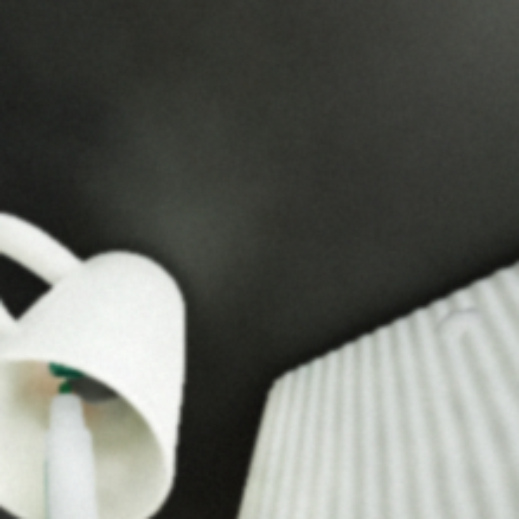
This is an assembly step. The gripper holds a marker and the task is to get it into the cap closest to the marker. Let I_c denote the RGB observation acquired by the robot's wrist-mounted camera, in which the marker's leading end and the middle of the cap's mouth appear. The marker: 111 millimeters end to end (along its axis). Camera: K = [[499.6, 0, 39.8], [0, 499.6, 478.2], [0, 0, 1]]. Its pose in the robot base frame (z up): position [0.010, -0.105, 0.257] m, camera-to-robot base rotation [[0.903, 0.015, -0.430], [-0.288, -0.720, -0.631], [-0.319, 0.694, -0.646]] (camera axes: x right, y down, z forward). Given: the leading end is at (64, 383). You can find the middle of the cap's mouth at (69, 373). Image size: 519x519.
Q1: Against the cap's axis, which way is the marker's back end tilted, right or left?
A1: right
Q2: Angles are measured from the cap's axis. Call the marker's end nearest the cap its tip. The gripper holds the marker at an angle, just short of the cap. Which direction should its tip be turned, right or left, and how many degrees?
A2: Right, 4 degrees
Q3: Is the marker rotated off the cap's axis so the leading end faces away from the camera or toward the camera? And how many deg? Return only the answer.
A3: away, 15°
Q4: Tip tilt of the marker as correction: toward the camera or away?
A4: As correction, the tip should be tilted 15° toward the camera.
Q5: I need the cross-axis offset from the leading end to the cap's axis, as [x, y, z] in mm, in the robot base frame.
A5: [0.0, -3.4, -3.2]
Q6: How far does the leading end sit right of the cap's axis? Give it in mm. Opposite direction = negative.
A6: -2
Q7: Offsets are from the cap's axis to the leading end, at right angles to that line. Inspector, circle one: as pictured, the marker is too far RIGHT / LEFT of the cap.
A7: Left
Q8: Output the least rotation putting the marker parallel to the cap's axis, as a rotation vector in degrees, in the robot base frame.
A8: [12, -7, -7]
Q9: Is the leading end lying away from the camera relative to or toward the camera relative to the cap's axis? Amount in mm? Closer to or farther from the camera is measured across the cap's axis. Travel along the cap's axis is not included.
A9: Unclear from this view: somewhere between 16 mm toward and 0 mm. A closer look or another angle would help.
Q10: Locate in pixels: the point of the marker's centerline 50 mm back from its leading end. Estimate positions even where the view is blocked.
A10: (71, 510)
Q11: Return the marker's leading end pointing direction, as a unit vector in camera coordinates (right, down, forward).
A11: [-0.03, -0.95, 0.31]
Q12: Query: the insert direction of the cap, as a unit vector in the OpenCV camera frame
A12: [0.04, -1.00, 0.04]
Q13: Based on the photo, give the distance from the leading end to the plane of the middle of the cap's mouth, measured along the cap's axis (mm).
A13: 5 mm
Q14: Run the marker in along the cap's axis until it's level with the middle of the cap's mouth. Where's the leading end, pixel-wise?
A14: (65, 370)
